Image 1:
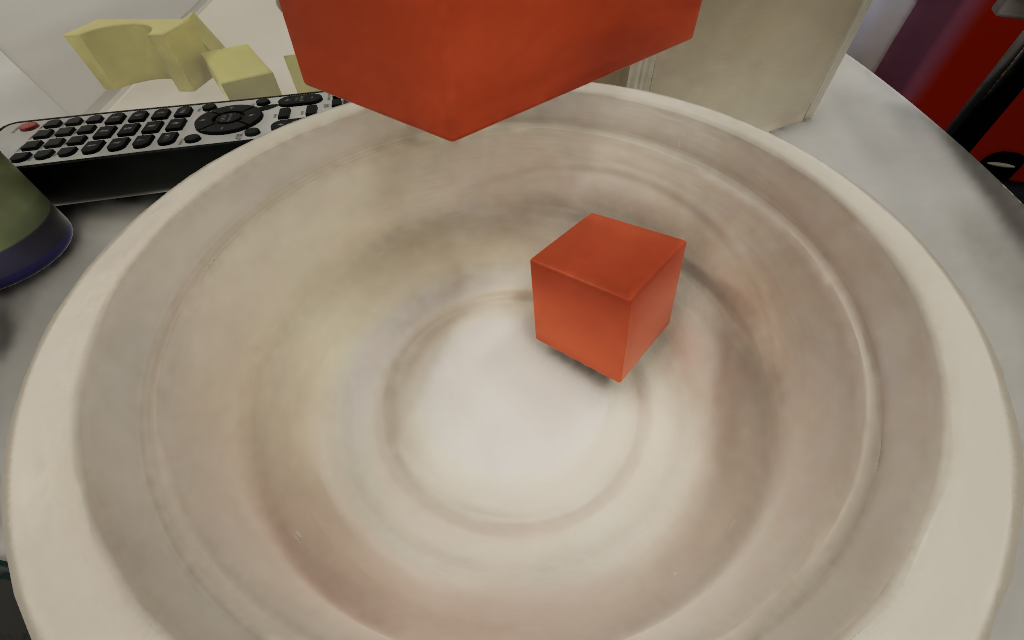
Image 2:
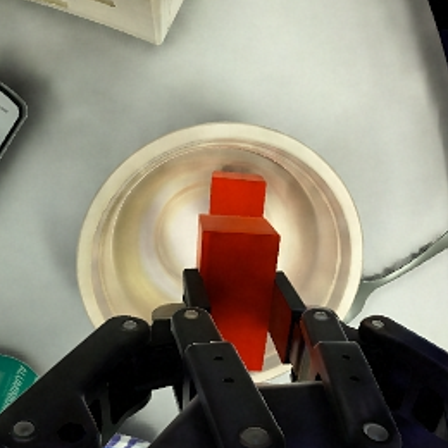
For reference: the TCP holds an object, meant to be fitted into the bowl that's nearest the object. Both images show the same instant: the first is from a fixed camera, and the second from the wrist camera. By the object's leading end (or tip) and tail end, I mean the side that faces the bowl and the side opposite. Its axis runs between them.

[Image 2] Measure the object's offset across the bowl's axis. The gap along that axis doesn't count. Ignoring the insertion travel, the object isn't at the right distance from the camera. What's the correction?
Move it farther from the camera.

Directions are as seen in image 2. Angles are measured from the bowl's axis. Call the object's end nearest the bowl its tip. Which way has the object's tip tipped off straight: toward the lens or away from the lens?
Away from the lens, by 5°.
